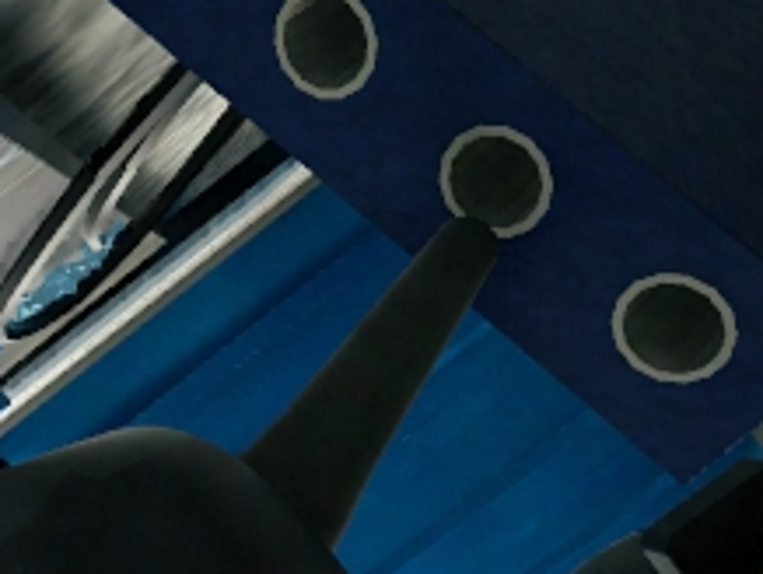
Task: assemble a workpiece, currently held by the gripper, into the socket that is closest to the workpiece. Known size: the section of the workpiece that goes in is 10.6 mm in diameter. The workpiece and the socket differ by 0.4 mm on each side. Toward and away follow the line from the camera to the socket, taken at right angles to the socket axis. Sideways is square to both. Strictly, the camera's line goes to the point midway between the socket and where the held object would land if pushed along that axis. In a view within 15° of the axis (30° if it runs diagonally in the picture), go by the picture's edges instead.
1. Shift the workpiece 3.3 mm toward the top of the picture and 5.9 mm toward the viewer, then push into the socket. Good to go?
No. Swing the workpiece's tail end 7 deg toward the top of the picture and 3 deg away from the viewer, pivoting on its leading end. Then make that move, and slide it straight in.
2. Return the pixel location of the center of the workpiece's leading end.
(467, 245)
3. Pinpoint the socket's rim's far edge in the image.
(462, 212)
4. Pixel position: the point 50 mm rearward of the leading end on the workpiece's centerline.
(290, 493)
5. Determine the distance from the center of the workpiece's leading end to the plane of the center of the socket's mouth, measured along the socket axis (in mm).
3.2 mm
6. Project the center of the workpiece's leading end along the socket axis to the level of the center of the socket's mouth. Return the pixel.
(479, 233)
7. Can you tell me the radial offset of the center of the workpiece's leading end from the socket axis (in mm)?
6.7 mm
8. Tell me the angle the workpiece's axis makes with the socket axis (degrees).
8 deg
